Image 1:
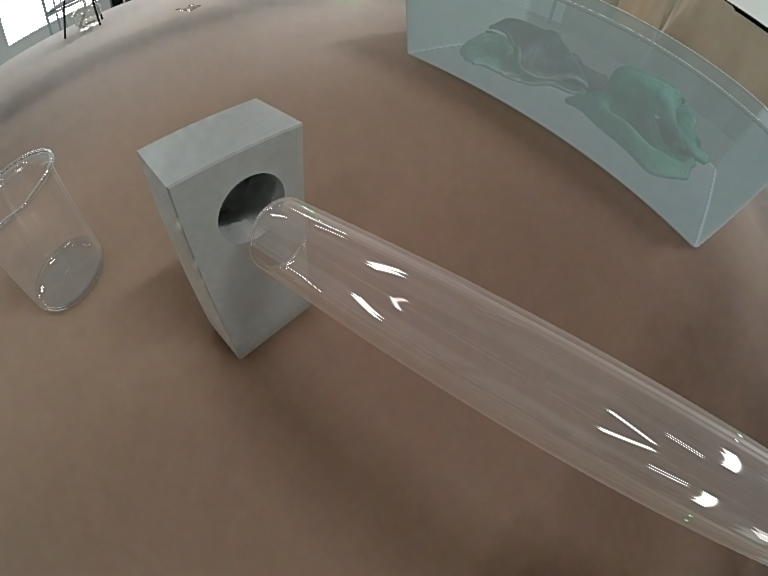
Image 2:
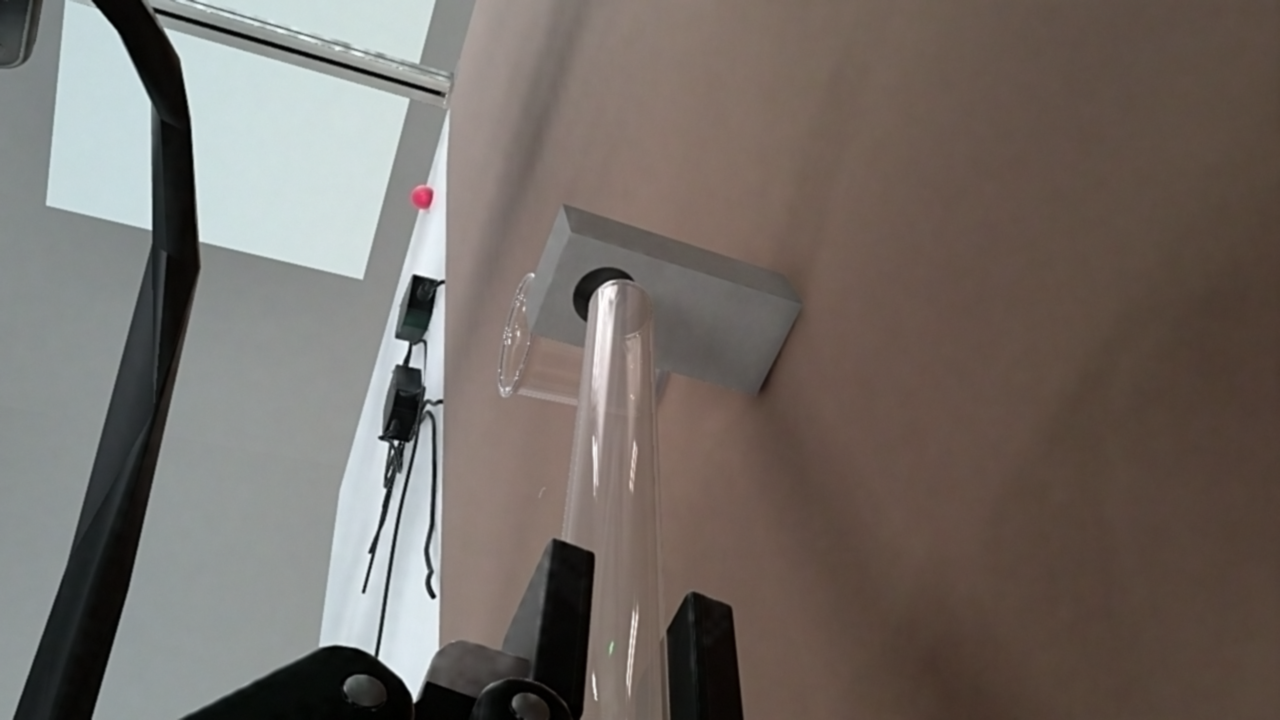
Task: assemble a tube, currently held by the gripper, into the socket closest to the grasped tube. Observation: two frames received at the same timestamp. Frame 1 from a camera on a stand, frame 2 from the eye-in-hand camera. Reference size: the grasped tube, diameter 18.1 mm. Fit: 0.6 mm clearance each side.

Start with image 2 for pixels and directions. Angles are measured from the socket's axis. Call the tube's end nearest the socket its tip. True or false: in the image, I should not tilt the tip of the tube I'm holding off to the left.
False

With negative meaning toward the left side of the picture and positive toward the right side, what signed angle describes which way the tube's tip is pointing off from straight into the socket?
+7°

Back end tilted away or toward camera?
toward

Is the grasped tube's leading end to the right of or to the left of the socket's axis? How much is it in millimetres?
3 mm right
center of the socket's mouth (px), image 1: (252, 209)
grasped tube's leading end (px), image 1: (280, 233)
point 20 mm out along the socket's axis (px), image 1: (305, 256)
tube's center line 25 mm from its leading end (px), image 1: (360, 280)
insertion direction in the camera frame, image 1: [-0.74, -0.60, 0.32]
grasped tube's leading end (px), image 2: (621, 309)
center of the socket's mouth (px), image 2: (605, 297)
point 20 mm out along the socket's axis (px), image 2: (616, 329)
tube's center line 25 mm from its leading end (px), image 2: (619, 342)
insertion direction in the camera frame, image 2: [-0.17, -0.49, 0.86]
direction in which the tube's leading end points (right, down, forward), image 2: [0.00, -0.39, 0.92]
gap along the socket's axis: 9 mm
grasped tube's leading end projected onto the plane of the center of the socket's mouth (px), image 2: (616, 295)
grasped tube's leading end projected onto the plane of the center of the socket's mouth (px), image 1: (259, 215)

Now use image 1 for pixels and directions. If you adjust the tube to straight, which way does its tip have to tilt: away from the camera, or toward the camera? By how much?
Toward the camera, 9 degrees
